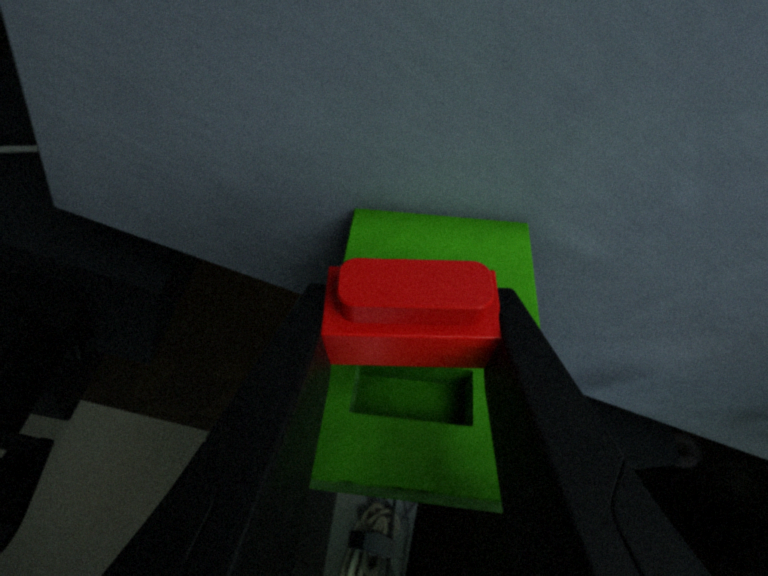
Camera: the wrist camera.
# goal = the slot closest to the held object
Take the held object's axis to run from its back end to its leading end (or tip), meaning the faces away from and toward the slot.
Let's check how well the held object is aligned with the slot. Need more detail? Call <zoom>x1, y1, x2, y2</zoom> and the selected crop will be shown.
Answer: <zoom>270, 210, 520, 460</zoom>
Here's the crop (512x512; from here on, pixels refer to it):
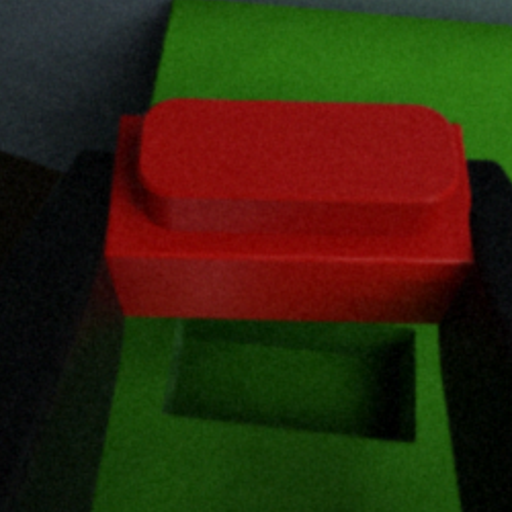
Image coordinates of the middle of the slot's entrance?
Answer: (292, 370)
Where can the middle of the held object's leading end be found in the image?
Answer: (279, 255)
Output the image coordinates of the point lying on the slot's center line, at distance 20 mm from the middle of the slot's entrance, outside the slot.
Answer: (303, 312)
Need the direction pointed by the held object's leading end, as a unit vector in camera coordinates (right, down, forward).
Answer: [0.00, 0.51, 0.86]
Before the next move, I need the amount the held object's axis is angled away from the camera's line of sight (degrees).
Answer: 24°
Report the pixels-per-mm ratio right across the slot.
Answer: 7.2
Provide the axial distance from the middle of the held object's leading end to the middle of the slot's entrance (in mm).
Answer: 34 mm
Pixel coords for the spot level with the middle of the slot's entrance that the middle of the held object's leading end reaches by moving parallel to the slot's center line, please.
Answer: (266, 365)
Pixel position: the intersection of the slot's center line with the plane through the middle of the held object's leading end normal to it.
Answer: (313, 260)
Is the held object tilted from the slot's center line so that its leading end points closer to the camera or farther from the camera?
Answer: farther
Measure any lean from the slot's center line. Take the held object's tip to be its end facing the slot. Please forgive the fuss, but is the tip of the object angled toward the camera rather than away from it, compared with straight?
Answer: No
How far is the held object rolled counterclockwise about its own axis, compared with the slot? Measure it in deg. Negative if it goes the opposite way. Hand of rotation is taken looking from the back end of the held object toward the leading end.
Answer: 5
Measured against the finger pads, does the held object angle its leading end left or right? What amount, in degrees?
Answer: left, 1°
